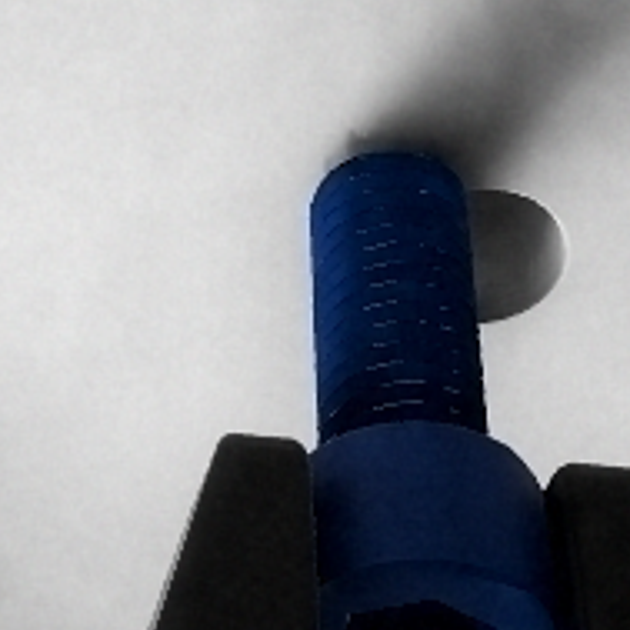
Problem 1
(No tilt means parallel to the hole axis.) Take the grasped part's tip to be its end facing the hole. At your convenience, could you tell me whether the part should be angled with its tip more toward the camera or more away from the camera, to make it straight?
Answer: Away

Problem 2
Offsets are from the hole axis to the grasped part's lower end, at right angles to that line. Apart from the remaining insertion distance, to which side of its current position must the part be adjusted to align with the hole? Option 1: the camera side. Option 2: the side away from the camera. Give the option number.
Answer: 2

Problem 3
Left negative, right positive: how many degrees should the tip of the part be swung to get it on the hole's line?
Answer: -1.8°

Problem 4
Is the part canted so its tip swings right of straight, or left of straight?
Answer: Right

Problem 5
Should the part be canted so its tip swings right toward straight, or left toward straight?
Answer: Left

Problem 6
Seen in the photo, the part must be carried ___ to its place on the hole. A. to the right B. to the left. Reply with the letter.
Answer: A
